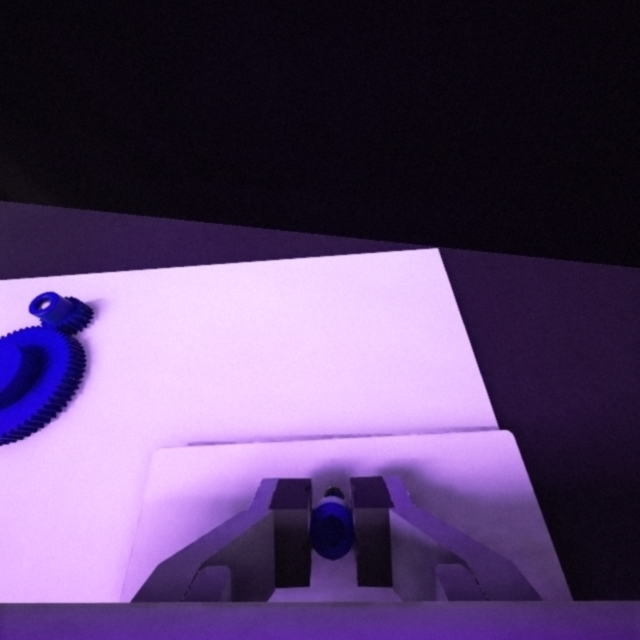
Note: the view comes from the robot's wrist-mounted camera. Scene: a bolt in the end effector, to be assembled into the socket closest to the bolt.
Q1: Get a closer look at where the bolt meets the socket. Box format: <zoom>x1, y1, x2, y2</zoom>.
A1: <zoom>280, 440, 380, 540</zoom>
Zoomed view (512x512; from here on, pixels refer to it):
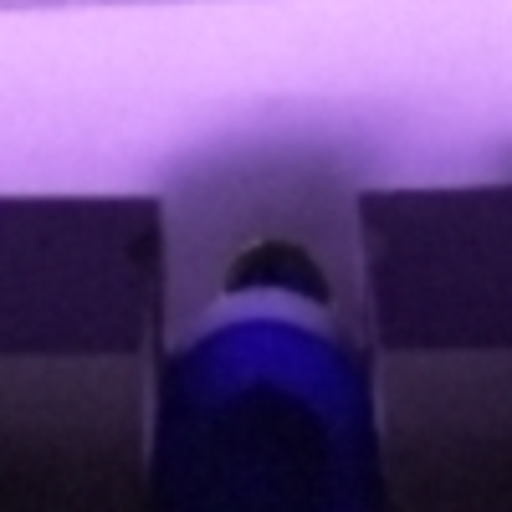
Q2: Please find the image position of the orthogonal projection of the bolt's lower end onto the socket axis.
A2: [272, 322]
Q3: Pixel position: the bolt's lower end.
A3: [274, 327]
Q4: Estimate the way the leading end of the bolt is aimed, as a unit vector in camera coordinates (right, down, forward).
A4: [0.07, 0.39, 0.92]
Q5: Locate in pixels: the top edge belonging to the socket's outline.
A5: [272, 240]
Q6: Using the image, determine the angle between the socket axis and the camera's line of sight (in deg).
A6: 6
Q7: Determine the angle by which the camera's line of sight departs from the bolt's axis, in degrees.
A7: 12
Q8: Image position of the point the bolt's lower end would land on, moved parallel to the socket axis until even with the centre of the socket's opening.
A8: [276, 316]
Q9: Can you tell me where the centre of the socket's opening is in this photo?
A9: [273, 311]
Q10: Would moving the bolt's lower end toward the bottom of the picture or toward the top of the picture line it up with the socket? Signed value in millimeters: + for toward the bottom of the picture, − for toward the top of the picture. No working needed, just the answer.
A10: -0.3
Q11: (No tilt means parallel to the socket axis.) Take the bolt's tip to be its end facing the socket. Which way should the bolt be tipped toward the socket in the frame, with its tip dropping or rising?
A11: dropping
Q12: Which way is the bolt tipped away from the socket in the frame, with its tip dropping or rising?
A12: rising
